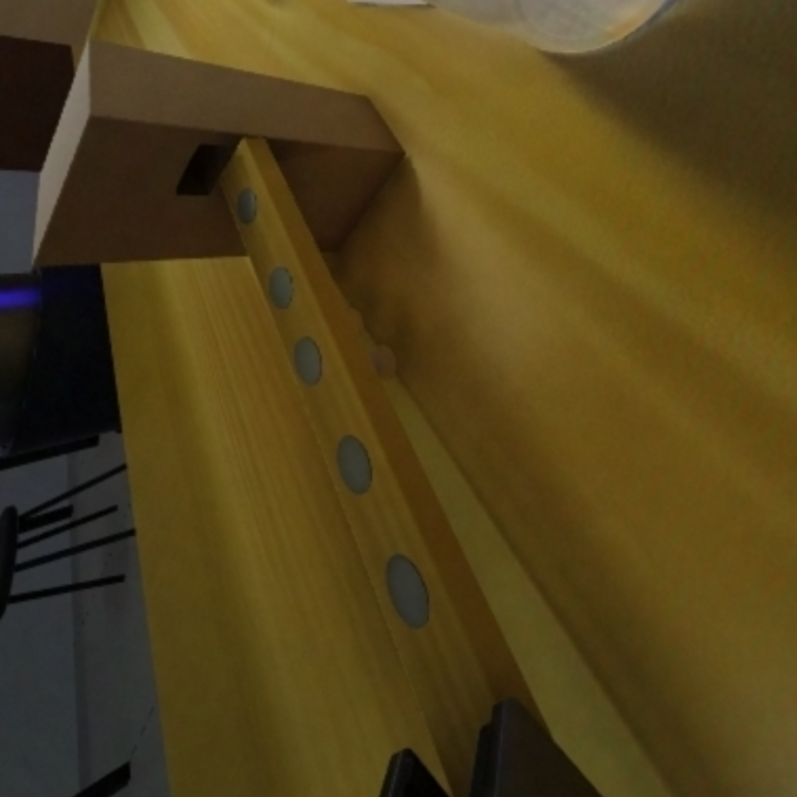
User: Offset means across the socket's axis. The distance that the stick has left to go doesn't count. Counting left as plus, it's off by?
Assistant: -11 mm

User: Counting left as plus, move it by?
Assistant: 11 mm

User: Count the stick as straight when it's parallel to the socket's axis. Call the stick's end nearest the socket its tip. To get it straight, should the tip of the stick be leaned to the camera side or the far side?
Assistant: Lean it 8° to the far side.

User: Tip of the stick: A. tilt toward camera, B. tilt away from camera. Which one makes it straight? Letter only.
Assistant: B

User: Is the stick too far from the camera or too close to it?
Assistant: Too close to the camera, by 4 mm.

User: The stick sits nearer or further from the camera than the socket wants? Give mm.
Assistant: Nearer, 4 mm.

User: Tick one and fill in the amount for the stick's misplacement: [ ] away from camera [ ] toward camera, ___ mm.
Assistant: Toward camera, 4 mm

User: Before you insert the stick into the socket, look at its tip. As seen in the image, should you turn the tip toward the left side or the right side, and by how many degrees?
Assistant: The right side, 4 degrees
